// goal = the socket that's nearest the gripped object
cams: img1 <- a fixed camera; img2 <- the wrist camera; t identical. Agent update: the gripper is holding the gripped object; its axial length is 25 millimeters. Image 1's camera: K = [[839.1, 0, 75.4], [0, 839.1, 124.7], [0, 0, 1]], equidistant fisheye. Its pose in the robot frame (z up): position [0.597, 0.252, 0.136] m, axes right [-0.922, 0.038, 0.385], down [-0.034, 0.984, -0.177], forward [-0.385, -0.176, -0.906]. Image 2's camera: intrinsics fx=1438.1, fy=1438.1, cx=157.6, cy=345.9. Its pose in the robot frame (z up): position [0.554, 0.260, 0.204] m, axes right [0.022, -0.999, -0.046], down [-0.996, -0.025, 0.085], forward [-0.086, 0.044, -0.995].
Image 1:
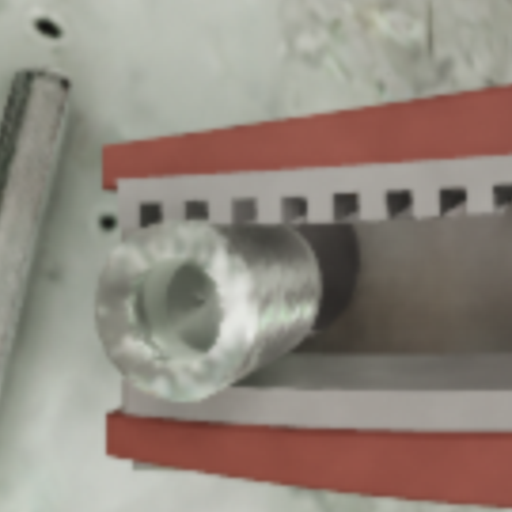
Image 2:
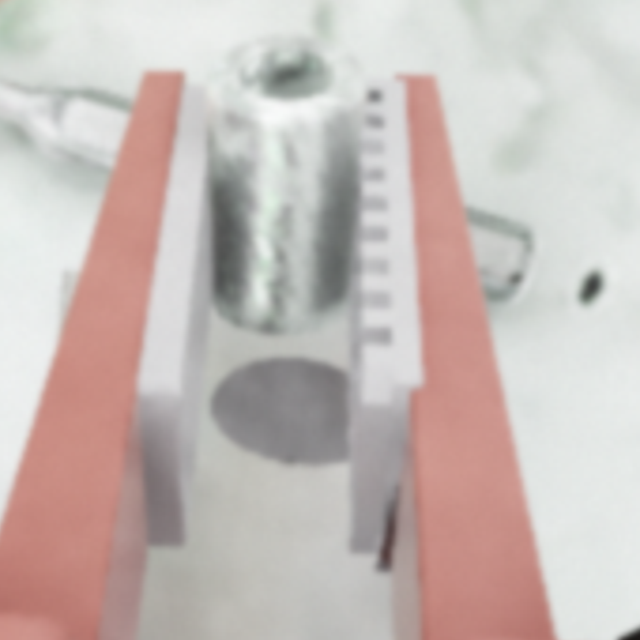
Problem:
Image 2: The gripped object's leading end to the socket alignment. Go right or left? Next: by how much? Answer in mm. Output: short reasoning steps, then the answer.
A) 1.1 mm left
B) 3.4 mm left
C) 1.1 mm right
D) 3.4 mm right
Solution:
Leading end at (281, 295), socket at (298, 411)
Gap along the axis ≈ 16.4 mm
Pushed straight in, it lands at (263, 424)
Its miss has a component of 32.5 px left
Scale that way ≈ 9.64 px/mm
Offset = 32.5 / 9.64 = 3.4 mm
So: D
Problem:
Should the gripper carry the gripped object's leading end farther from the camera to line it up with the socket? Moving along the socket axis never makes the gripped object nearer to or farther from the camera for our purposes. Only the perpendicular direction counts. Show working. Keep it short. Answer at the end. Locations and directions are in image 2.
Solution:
Image 2: leading end at (281, 295), socket at (298, 411)
Image 1: leading end at (262, 287), socket at (294, 260)
Let g be the gap along the axis, d the offset away from image 2's camera, and s the offset to the right in image 2
s ≈ -3.4 mm
In image 2 it looks 10.8 mm out along the axis: 0.77 g + 0.63 d + 0.01 s = 10.8
In image 1 it looks 2.8 mm out along the axis: 0.35 g + 0.93 d + 0.07 s = 2.8
Solving: g = 16.5 mm, d = -2.9 mm
So: Yes
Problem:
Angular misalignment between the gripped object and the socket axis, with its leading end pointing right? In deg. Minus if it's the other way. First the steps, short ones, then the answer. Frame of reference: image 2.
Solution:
Leading end at (281, 295)
20 mm back along its center line: (285, 124)
If it were straight, that would be at (307, 110)
The difference has a component of 19.6 px left
At about 11.46 px/mm, that's 19.6 / 11.46 = 1.7 mm
Its rear end leans asin(1.7 / 20) = 5° that way, so its leading end points right
So: 5
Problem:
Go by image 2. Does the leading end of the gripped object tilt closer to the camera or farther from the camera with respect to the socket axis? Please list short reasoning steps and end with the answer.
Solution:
If it were straight, the gripped object would be seen about 55° from end-on
It's seen about 48° from end-on
Its rear end leans 55 - 48 = 7° closer to the camera, so its leading end points farther from the camera
So: Farther
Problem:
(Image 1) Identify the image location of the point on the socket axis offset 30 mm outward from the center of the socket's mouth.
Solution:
(178, 244)
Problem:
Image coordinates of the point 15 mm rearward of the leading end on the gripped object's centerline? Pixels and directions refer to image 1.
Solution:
(217, 300)
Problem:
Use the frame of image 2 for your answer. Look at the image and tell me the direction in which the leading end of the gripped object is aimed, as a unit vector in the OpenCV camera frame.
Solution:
[0.04, 0.71, 0.70]
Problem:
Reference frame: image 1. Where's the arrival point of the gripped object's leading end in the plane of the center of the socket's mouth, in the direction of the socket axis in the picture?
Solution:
(314, 290)
